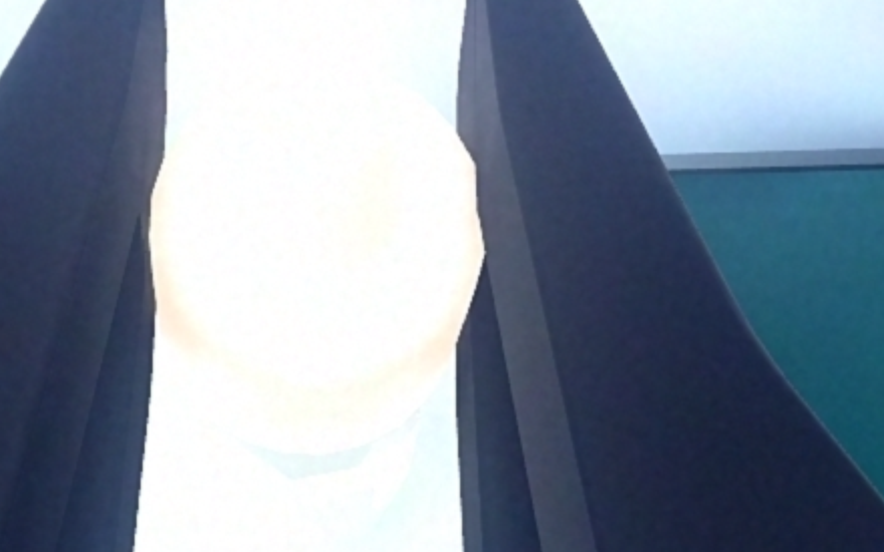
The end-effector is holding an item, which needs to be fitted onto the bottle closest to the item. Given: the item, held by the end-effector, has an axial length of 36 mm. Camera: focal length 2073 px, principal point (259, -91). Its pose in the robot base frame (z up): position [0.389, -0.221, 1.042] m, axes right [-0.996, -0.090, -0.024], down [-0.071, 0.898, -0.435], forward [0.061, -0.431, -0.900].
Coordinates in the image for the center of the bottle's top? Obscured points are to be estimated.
(308, 393)

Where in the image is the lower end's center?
(308, 299)

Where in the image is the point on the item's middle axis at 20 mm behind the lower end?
(308, 205)

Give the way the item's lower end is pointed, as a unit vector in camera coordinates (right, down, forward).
[0.02, 0.40, 0.92]

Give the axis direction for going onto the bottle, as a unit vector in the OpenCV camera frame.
[0.02, 0.43, 0.90]

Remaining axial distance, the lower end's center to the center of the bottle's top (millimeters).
Hard to tell from nearly end-on: probably 2 to 16 mm. A side view would settle it.

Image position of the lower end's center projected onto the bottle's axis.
(307, 364)

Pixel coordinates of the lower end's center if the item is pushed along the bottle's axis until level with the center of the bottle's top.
(308, 331)

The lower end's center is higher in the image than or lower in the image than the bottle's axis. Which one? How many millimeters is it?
4 mm higher

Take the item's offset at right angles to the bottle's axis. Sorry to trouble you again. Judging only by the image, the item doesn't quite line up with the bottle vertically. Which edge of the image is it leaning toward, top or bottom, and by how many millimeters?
Top, 4 mm

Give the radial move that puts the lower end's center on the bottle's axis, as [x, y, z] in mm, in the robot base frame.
[-0.3, 3.6, 0.0]

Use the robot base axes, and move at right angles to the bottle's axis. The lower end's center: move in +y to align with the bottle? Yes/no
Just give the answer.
yes

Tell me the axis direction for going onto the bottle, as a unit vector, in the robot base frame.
[0.00, 0.00, -1.00]

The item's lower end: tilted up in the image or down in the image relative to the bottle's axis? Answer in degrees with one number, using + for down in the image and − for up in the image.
-3

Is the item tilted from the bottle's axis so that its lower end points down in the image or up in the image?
up

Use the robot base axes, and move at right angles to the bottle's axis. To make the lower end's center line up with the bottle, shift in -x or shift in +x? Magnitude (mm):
0 mm
